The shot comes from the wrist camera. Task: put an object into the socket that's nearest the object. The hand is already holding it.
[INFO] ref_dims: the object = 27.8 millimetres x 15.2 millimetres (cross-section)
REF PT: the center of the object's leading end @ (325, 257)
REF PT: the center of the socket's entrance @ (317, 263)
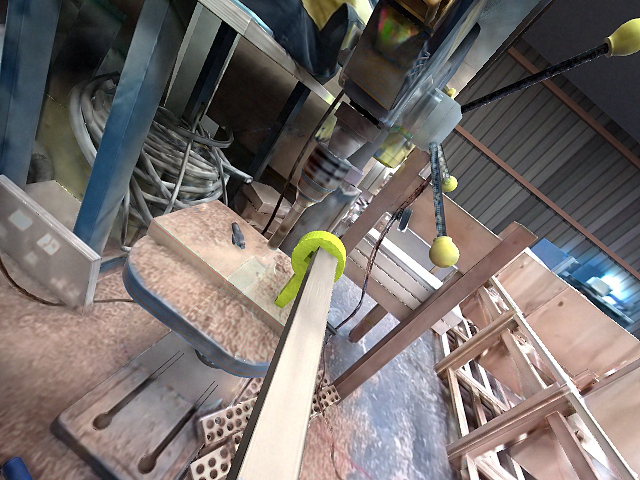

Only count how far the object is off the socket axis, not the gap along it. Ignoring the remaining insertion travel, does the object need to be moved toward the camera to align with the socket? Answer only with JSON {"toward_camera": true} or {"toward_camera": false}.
{"toward_camera": false}

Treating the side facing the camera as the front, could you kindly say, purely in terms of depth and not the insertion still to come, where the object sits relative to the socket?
In front of it

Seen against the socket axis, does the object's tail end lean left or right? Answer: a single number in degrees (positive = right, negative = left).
1.0

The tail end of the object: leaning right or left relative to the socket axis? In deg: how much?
1.0° right

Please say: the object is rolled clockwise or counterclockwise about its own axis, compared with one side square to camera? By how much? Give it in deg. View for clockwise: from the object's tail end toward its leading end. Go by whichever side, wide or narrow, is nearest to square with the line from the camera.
22.1° clockwise

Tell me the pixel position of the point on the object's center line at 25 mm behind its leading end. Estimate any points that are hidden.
(322, 266)

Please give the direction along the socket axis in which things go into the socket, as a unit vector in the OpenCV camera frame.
[0.15, -0.36, 0.92]

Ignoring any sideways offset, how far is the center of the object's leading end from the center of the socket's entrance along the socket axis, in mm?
Hard to tell at this size: roughly 0 to 8 mm. A closer look would help.

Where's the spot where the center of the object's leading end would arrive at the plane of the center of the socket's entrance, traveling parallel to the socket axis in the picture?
(325, 256)
